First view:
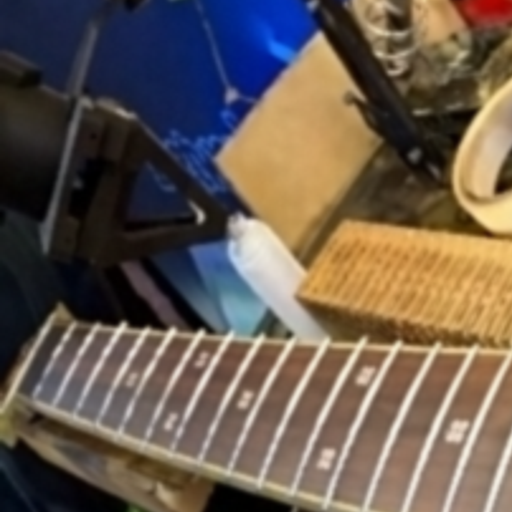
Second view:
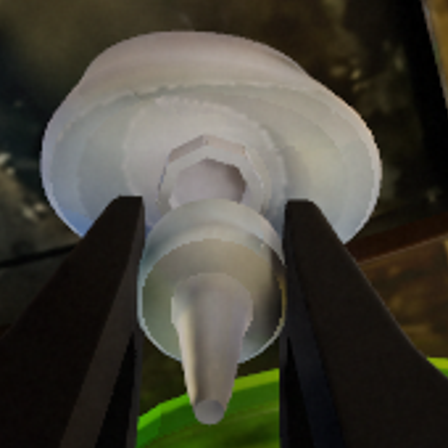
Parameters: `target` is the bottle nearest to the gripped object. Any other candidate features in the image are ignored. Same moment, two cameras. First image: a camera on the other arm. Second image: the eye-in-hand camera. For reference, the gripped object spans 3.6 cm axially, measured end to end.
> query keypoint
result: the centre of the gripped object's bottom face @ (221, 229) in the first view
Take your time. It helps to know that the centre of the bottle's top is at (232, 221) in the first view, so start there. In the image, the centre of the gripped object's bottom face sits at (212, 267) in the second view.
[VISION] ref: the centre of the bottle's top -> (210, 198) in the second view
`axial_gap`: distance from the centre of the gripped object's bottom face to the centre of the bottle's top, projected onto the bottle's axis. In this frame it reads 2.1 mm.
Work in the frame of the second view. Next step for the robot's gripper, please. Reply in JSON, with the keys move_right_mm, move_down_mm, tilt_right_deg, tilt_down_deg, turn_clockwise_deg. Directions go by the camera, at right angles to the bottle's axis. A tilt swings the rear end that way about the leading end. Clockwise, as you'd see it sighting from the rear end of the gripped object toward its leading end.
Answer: {"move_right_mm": -0.2, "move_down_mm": -7.6, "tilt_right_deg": 2, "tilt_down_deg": -3, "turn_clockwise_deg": 0}
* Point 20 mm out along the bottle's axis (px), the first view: (210, 193)
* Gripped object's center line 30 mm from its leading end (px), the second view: (209, 383)
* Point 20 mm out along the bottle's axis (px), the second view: (216, 245)
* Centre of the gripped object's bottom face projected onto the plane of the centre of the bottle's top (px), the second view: (212, 261)
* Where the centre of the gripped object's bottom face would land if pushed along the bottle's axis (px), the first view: (223, 232)
